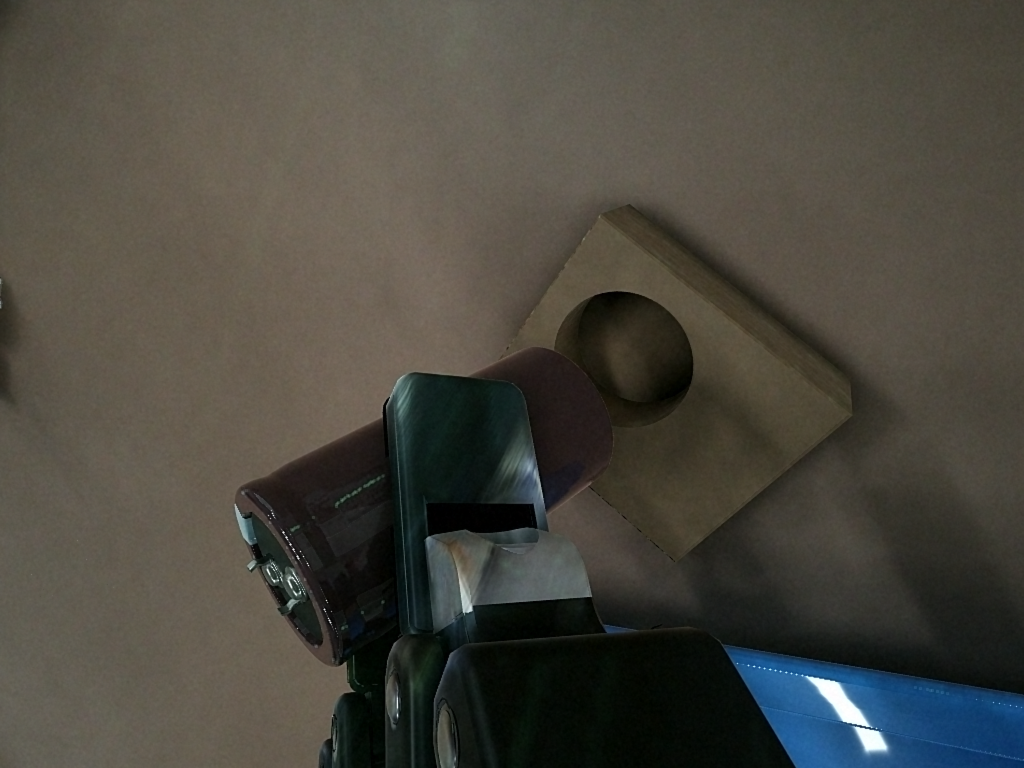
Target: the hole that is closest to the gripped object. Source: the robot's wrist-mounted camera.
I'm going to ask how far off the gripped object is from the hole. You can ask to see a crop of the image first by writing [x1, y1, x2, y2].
[190, 130, 800, 740]
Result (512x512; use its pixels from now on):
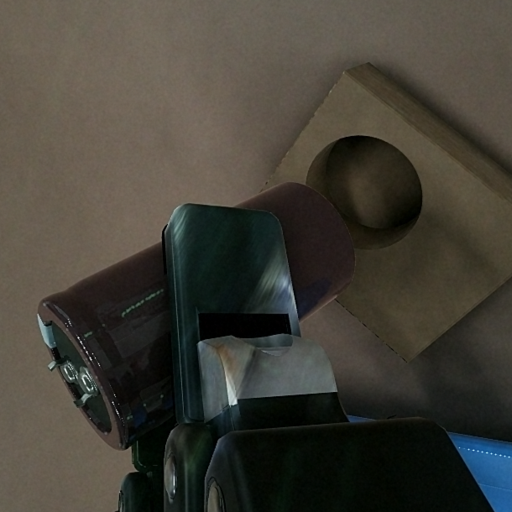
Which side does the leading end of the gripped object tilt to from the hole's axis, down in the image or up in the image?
Up
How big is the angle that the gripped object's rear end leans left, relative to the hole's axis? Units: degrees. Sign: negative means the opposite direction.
21
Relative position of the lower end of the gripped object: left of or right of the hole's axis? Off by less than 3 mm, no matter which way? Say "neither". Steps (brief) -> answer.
Leading end at (308, 238), hole at (361, 194)
Gap along the axis ≈ 26.4 mm
Pushed straight in, it lands at (342, 204)
Its miss has a component of 18.3 px left
Scale that way ≈ 3.47 px/mm
Offset = 18.3 / 3.47 = 5.3 mm
=> Left
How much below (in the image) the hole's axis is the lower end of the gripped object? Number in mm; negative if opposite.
3.8
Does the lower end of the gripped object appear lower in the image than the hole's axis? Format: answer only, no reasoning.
Yes
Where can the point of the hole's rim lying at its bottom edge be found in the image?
(357, 248)
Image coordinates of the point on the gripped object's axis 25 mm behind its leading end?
(229, 285)
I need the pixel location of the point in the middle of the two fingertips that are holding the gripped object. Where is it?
(205, 256)
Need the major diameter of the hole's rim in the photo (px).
120
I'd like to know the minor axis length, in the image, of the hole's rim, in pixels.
110
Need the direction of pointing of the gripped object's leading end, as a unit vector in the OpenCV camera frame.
[0.72, -0.38, 0.58]
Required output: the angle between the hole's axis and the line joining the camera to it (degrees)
24
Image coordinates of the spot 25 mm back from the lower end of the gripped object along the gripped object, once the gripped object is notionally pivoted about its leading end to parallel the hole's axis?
(262, 284)
